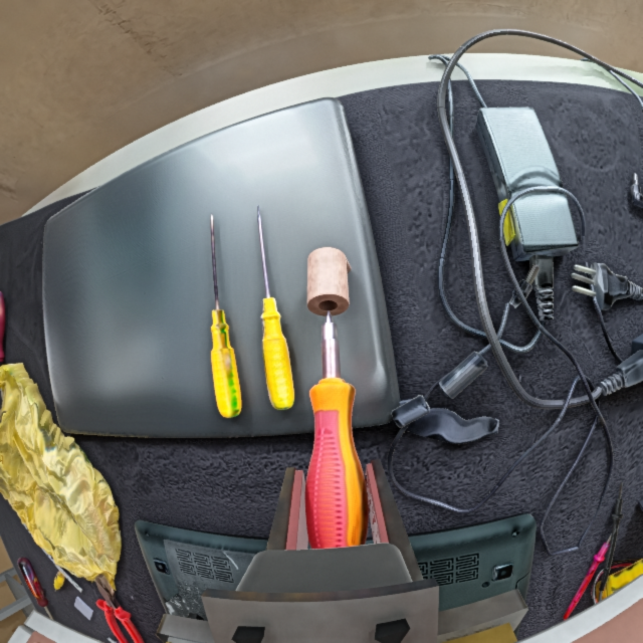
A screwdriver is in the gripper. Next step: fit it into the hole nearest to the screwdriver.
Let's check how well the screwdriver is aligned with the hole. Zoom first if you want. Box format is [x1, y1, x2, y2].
[290, 280, 400, 390]
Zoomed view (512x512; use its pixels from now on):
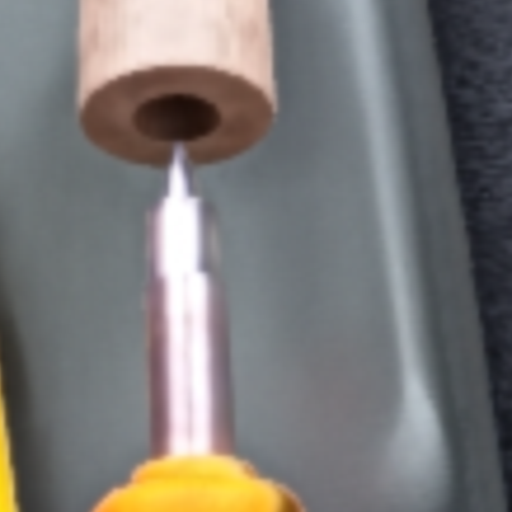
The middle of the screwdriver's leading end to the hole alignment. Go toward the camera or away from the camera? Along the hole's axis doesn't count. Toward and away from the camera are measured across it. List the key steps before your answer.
Leading end at [178, 144], hole at [176, 118]
Gap along the axis ≈ 5.5 mm
Pushed straight in, it lands at [177, 99]
Its miss has a component of 19.6 px toward the camera
Scale that way ≈ 5.15 px/mm
Offset = 19.6 / 5.15 = 3.8 mm
So: away
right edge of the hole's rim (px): [221, 117]
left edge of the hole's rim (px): [131, 120]
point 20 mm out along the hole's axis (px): [181, 289]
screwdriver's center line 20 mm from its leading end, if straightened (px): [183, 323]
